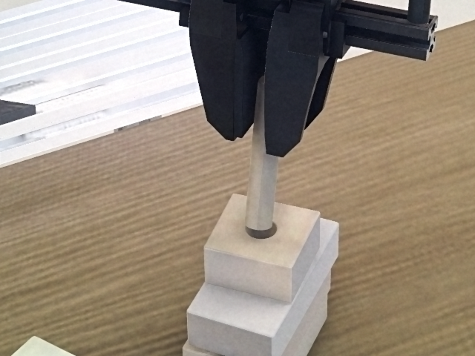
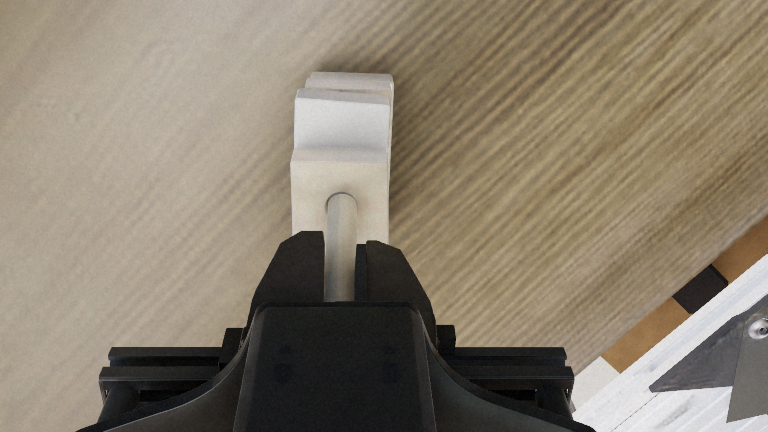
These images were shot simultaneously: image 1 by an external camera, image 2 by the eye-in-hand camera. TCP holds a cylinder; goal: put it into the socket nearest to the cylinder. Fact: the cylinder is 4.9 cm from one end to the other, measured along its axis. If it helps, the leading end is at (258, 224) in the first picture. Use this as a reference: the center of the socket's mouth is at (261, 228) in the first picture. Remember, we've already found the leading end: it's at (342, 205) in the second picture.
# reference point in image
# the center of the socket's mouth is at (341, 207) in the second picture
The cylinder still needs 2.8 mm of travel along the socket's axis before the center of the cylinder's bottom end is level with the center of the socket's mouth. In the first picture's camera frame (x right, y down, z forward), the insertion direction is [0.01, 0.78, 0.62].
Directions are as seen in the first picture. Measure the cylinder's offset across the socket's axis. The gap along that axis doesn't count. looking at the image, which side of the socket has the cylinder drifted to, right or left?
left

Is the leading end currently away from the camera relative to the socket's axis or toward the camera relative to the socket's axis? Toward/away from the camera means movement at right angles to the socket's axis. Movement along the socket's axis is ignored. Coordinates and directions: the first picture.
toward

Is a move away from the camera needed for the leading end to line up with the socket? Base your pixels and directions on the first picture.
yes

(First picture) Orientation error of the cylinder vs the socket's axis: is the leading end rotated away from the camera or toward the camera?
toward

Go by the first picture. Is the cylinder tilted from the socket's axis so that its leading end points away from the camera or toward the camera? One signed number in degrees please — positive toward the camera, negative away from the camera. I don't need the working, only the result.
14
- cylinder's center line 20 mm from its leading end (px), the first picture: (263, 166)
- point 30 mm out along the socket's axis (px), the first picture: (260, 153)
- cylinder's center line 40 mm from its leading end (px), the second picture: (340, 295)
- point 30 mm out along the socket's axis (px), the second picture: (339, 246)
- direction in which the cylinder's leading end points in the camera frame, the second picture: [-0.03, -0.60, 0.80]
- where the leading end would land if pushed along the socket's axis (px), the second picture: (342, 202)
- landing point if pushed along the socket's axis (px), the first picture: (258, 231)
